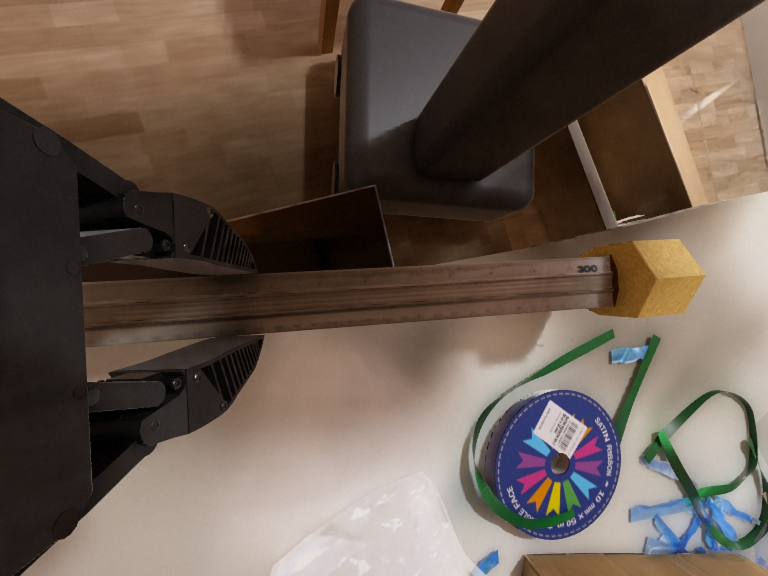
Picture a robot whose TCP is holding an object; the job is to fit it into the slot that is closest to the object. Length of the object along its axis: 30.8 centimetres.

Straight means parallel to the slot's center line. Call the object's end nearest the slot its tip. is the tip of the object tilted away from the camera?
no
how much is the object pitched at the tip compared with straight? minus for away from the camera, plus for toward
+3.9°
